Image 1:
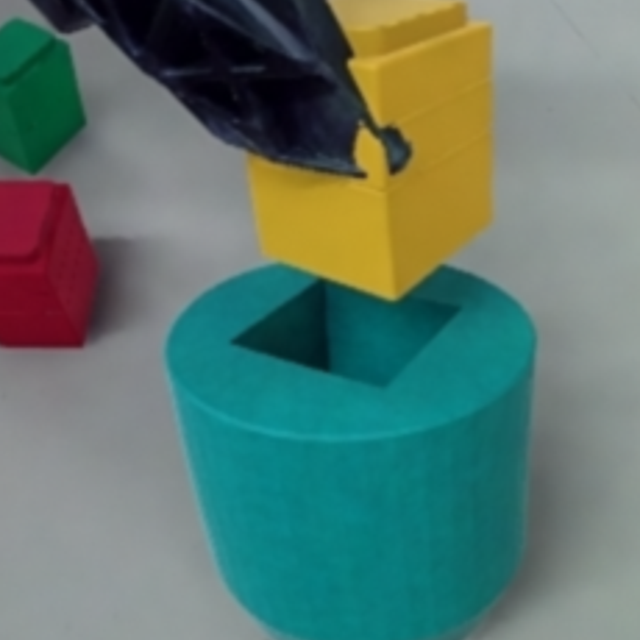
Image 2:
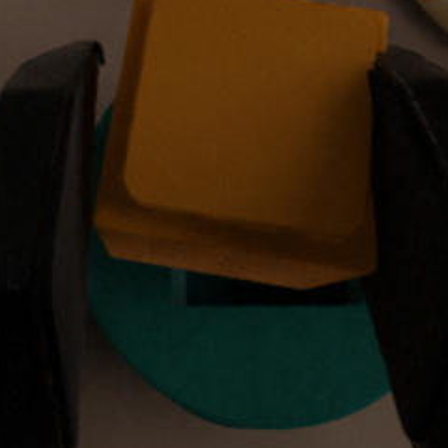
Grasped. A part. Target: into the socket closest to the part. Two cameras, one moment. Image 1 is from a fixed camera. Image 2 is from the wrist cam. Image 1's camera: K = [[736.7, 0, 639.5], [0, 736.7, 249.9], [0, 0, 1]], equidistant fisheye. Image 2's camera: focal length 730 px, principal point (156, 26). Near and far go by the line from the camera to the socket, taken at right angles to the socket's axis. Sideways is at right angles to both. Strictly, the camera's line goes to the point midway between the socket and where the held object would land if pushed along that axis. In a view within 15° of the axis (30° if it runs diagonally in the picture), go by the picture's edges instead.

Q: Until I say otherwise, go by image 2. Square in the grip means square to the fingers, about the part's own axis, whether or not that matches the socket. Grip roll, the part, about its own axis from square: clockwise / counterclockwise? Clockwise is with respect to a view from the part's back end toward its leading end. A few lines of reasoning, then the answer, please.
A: Across its leading end, its midline runs from (125, 158) to (315, 189)
Square in the fingers, that would run from (124, 173) to (315, 174)
So it's rolled about 9° clockwise
Final answer: clockwise
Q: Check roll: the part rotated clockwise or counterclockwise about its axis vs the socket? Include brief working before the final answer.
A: Across its leading end, its midline runs from (125, 158) to (315, 189)
Matched to the socket, that would run from (124, 173) to (315, 174)
So it's rolled about 9° clockwise
Final answer: clockwise
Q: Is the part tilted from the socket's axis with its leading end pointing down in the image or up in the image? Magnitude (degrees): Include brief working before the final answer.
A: Leading end at (219, 174)
30 mm back along its center line: (240, 129)
If it were straight, that would be at (205, 126)
The difference has a component of 3.9 px down in the image
At about 7.56 px/mm, that's 3.9 / 7.56 = 0.5 mm
Its back end leans asin(0.5 / 30) = 1° that way, so its leading end points up in the image
Final answer: up, 1°
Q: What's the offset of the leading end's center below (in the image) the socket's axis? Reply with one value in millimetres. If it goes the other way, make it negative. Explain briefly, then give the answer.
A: Leading end at (219, 174), socket at (260, 208)
Gap along the axis ≈ 15.9 mm
Pushed straight in, it lands at (225, 191)
Its miss has a component of 17.7 px up in the image
Scale that way ≈ 5.48 px/mm
Offset = 17.7 / 5.48 = 3.2 mm
Final answer: -3.2
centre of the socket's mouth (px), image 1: (349, 324)
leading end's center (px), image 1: (378, 237)
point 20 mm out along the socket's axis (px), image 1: (345, 224)
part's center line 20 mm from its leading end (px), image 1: (369, 135)
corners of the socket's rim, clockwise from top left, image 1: (227, 342), (323, 276), (463, 307), (384, 389)
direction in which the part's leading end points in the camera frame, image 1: [-0.08, 0.87, 0.49]
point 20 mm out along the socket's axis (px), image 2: (259, 187)
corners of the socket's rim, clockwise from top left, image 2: (170, 123), (344, 117), (364, 305), (171, 306)
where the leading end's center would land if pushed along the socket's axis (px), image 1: (379, 314)
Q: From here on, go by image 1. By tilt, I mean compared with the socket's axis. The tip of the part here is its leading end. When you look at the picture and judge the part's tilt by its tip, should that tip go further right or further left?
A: The tip should go further left.
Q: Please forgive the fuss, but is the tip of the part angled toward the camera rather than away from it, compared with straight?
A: No
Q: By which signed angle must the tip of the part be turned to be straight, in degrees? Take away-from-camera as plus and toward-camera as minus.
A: -7°
